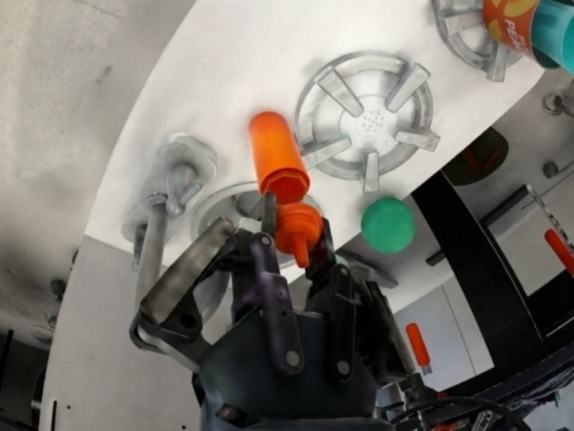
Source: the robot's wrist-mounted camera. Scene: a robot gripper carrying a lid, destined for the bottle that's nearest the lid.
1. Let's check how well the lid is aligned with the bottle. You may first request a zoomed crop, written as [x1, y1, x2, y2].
[230, 140, 390, 300]
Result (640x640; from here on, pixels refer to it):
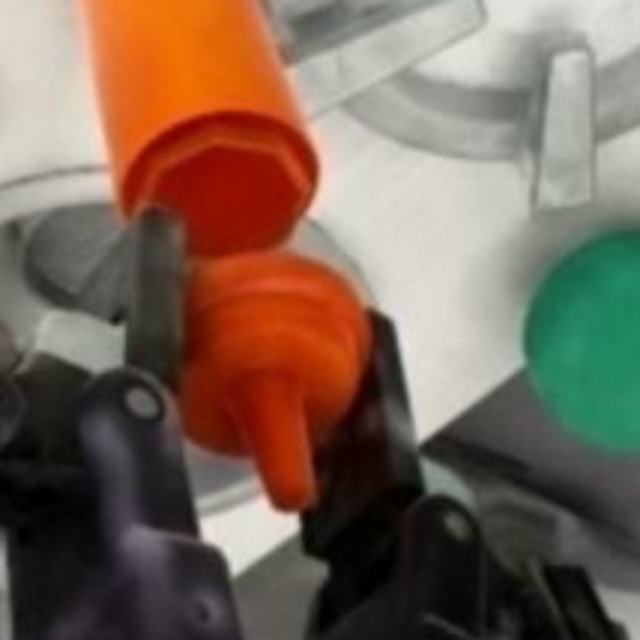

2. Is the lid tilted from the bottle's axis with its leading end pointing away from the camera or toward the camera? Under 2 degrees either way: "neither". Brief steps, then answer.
If it were straight, the lid would be seen about 49° from end-on
It's seen about 44° from end-on
Its rear end leans 49 - 44 = 5° toward the camera, so its leading end points away from the camera
=> away

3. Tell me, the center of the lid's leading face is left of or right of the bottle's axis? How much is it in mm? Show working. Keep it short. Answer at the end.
Leading end at (252, 339), bottle at (224, 205)
Gap along the axis ≈ 29.9 mm
Pushed straight on, it lands at (228, 206)
Its miss has a component of 3.0 px right
Scale that way ≈ 5.99 px/mm
Offset = 3.0 / 5.99 = 0.5 mm
=> right, 0.5 mm
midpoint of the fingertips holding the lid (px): (239, 302)
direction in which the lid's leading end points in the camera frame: [-0.11, -0.66, 0.74]
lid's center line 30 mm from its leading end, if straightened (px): (281, 506)
